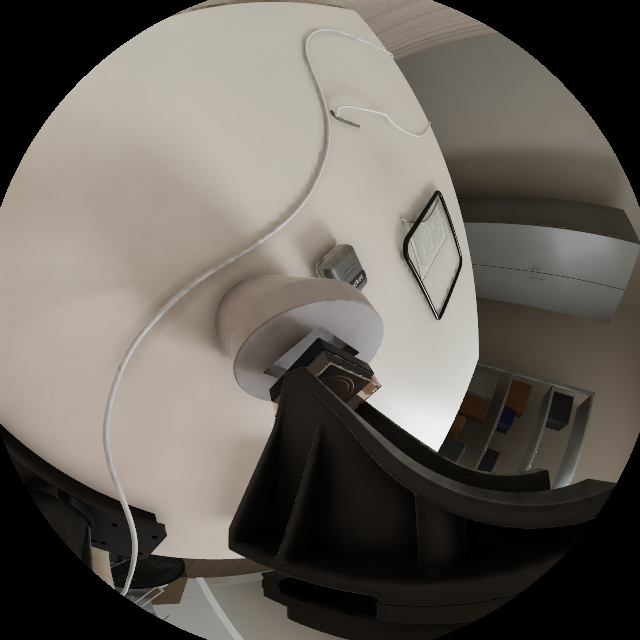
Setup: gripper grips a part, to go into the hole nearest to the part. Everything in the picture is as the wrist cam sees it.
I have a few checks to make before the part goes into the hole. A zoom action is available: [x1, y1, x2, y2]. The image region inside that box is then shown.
[230, 250, 420, 440]
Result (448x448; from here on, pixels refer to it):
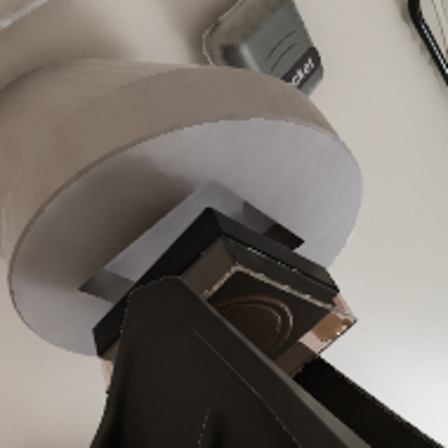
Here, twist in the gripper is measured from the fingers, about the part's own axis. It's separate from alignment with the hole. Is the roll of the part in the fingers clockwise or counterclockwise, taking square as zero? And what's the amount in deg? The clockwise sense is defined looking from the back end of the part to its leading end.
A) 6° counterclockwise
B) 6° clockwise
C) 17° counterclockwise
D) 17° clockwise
A
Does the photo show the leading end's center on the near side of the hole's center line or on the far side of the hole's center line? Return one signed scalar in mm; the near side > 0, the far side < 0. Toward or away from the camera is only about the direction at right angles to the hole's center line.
1.8
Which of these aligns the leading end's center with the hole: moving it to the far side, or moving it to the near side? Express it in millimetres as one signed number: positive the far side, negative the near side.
1.8
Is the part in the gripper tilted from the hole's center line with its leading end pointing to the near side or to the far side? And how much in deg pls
far side, 9°
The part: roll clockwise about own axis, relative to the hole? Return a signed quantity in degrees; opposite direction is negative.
-6
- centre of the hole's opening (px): [198, 265]
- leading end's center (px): [213, 298]
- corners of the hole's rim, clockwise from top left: [76, 289], [211, 177], [306, 241], [189, 327]
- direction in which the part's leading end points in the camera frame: [-0.30, -0.55, 0.78]
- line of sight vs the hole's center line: 57°
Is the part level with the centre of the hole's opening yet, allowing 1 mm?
no
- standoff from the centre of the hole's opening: 11.2 mm
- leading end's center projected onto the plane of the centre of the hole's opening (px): [197, 261]
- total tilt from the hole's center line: 9°
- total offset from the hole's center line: 1.8 mm
